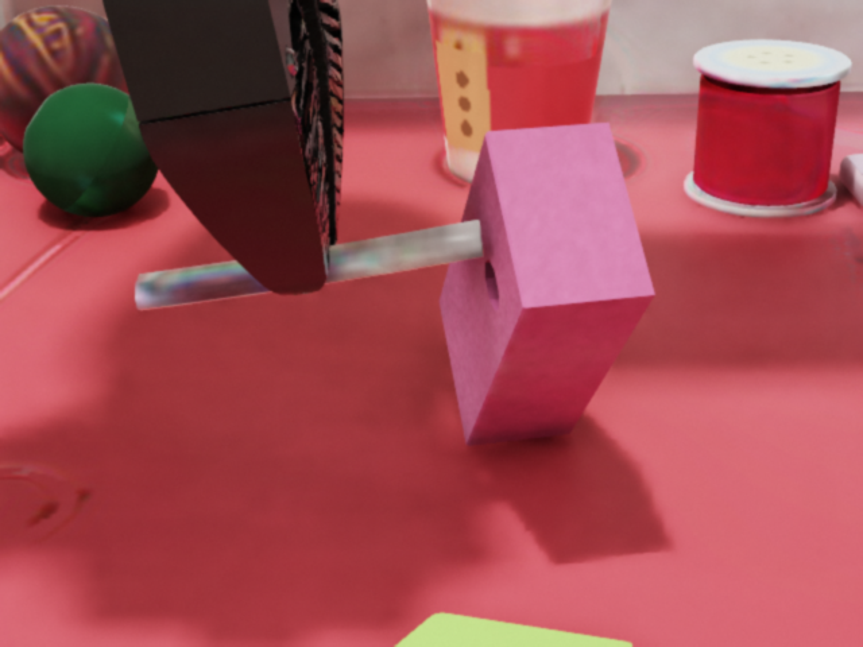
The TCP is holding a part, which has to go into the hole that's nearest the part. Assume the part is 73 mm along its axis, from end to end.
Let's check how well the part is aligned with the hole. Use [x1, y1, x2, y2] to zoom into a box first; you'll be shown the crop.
[290, 110, 540, 360]
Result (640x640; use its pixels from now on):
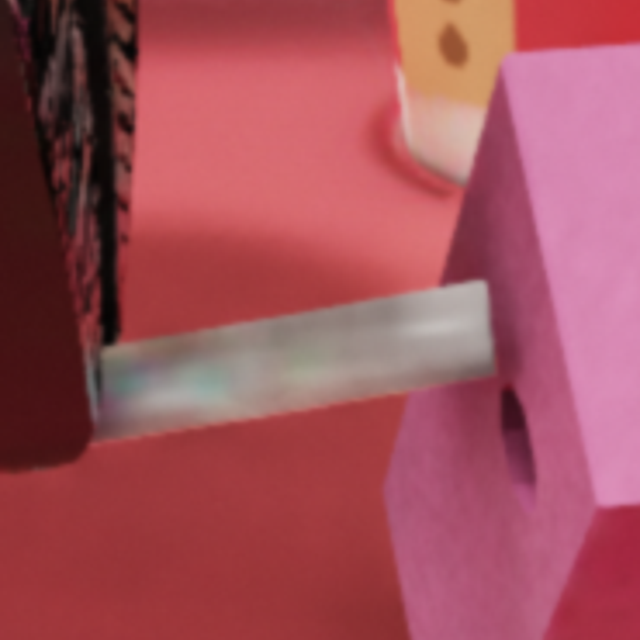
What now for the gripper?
Tilt the part's rear end 3° up in the image and 18° closer to the camera, pivoting on its leading end. Move the part 10 mm down in the image and 1 mm farther from the camera. Then slide it straight in.
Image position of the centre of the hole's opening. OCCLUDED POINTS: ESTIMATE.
(518, 448)
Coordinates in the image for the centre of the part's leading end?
(491, 327)
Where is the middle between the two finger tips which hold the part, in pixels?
(42, 432)
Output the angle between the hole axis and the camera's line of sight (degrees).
77
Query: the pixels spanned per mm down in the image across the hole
12.6
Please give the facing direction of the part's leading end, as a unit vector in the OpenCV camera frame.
[0.98, -0.15, -0.14]
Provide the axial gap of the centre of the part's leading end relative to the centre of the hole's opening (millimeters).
2
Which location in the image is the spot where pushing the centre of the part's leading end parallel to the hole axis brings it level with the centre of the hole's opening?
(510, 325)
